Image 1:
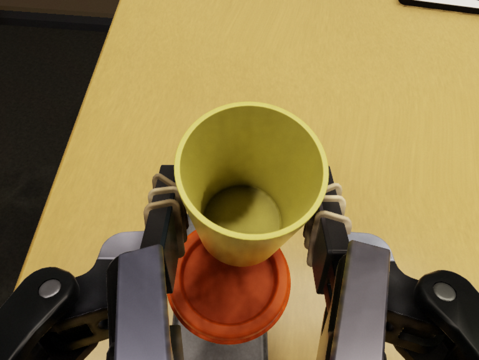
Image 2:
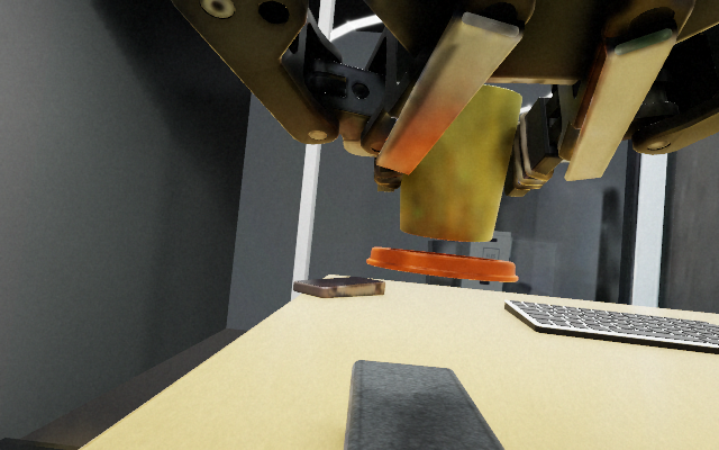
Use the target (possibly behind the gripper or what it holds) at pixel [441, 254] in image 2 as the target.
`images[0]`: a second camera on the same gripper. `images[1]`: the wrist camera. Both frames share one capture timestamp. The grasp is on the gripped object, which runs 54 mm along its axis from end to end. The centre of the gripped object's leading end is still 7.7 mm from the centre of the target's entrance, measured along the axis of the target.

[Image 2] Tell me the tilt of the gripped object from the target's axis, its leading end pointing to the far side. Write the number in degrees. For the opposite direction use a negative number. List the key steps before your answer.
If it were straight, the gripped object would be seen about 92° from end-on
It's seen about 84° from end-on
Its top leans 92 - 84 = 8° to the near side, so its leading end points to the far side
Answer: 8
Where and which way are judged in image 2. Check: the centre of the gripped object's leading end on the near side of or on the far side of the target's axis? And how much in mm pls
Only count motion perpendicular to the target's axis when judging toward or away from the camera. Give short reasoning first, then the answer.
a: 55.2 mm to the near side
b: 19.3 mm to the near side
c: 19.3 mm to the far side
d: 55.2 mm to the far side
Image 2: leading end at (444, 234), target at (441, 254)
Image 1: leading end at (241, 223), target at (229, 273)
Let g be the gap along the axis, d the offset away from image 2's camera, and s the offset to the right in image 2
s ≈ 0.6 mm
In image 2 it looks 8.1 mm out along the axis: 1.0 g + 0.02 d = 8.1
In image 1 it looks 20.6 mm out along the axis: 0.33 g + 0.94 d - 0.1 s = 20.6
Solving: g = 7.7 mm, d = 19.3 mm
Answer: c
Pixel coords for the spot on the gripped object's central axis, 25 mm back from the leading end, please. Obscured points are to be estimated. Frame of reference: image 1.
(245, 201)
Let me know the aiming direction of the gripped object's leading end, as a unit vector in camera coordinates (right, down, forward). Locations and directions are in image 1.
[-0.05, 0.42, 0.90]
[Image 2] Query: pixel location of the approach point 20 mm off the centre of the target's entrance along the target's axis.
(446, 198)
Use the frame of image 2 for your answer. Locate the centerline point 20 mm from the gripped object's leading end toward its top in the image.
(450, 184)
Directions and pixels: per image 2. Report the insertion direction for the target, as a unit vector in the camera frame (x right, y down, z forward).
[-0.10, 0.99, -0.03]
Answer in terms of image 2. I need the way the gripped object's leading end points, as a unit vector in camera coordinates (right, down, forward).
[-0.09, 0.99, 0.10]
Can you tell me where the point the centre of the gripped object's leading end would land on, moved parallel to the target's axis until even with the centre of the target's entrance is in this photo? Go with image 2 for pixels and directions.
(443, 253)
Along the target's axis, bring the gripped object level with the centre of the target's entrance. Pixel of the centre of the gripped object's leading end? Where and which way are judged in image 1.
(240, 231)
